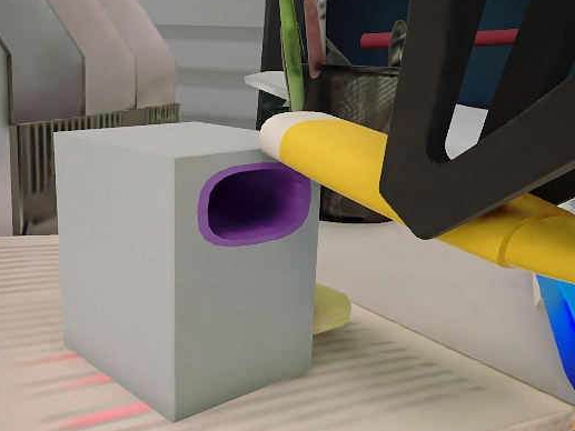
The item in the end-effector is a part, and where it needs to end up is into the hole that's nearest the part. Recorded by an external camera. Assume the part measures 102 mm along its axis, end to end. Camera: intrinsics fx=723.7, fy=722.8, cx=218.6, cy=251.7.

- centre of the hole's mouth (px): [258, 204]
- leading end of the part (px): [294, 132]
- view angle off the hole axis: 45°
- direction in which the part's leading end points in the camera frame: [-0.58, -0.40, 0.71]
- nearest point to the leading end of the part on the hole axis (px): [261, 205]
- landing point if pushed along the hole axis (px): [290, 132]
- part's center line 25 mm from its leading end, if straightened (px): [375, 143]
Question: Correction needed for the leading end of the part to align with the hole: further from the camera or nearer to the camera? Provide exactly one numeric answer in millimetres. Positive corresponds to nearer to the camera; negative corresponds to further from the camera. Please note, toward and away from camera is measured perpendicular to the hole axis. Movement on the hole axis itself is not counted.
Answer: 6.4
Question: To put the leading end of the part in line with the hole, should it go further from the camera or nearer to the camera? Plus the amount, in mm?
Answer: 6.4 mm nearer
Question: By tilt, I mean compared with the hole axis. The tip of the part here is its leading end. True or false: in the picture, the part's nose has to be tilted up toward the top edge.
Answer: False
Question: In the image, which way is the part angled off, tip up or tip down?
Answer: Tip up
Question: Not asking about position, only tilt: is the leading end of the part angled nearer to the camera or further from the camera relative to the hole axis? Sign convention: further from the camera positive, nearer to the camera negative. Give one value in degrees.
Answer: 2
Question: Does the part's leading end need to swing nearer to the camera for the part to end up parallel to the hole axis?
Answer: yes
